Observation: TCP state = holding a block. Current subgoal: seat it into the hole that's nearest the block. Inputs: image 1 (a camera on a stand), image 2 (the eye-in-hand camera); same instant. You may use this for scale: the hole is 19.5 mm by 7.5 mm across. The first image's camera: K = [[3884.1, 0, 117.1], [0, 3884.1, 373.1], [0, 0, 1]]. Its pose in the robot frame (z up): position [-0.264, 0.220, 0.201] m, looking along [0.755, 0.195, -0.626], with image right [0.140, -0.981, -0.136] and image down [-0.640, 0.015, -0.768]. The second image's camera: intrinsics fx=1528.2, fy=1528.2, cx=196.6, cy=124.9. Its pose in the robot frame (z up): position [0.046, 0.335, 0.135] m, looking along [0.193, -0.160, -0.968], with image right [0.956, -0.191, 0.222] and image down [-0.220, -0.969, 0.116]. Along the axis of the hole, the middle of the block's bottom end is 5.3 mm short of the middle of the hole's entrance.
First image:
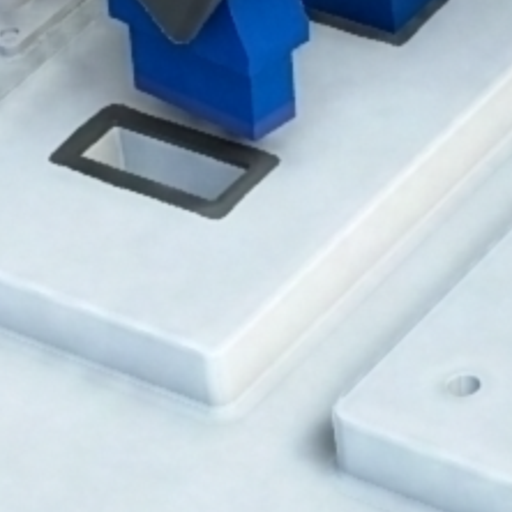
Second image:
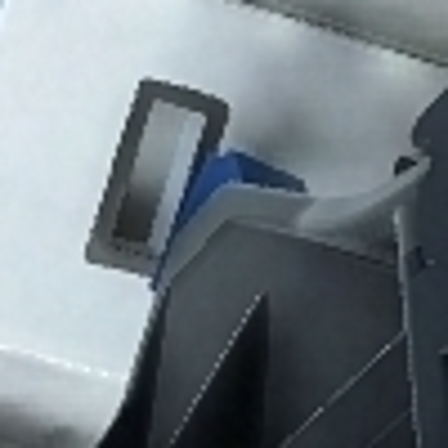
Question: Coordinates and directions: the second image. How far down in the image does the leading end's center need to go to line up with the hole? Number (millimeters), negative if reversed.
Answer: -5

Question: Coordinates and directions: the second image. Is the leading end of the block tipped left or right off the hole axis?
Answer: Left

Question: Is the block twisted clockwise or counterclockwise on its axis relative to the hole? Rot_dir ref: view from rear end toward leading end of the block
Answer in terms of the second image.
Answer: Clockwise

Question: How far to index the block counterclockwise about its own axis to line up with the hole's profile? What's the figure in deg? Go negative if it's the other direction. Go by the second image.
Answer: +7

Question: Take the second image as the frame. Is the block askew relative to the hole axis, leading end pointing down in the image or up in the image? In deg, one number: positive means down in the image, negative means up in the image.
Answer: -2

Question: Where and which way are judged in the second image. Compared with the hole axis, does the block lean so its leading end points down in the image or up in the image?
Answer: Up
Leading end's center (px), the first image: (214, 101)
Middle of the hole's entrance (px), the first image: (162, 159)
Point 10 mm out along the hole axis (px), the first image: (150, 85)
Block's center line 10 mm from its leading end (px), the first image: (208, 23)
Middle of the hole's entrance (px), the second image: (158, 180)
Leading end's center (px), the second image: (202, 228)
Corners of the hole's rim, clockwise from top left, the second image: (153, 98), (209, 115), (163, 262), (107, 246)
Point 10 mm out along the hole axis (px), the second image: (175, 193)
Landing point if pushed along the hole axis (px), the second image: (192, 221)
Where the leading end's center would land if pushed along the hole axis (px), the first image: (220, 140)

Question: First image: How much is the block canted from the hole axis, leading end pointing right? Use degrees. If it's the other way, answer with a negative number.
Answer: -3

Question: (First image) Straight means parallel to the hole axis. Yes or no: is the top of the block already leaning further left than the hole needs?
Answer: no

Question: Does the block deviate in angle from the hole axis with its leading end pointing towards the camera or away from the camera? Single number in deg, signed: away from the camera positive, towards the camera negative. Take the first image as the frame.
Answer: -3

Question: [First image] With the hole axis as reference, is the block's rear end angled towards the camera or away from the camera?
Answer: Away
